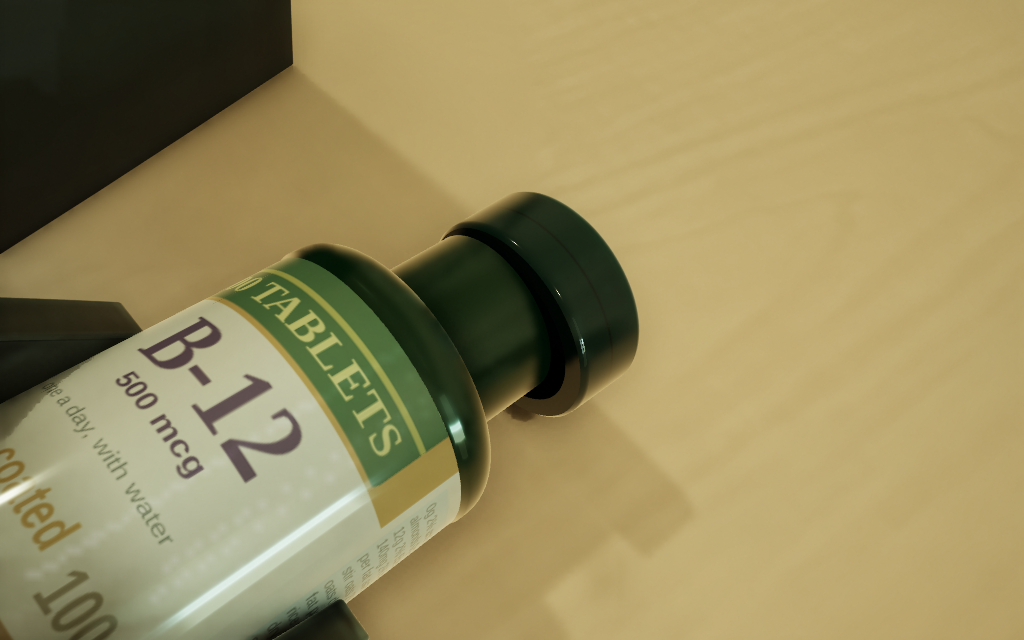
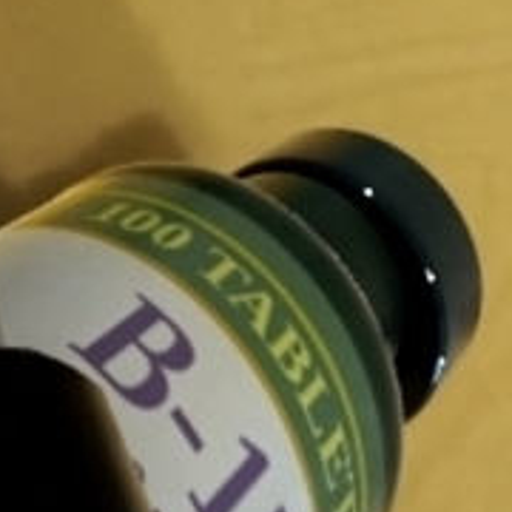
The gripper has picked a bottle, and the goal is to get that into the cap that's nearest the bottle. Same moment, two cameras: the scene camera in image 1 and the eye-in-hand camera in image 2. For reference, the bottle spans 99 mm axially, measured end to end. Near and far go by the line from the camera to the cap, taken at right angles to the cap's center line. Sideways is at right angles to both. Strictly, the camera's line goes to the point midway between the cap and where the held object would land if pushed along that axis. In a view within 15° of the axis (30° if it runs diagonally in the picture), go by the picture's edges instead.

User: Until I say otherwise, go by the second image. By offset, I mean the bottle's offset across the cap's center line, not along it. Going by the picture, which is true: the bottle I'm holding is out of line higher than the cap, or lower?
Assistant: higher
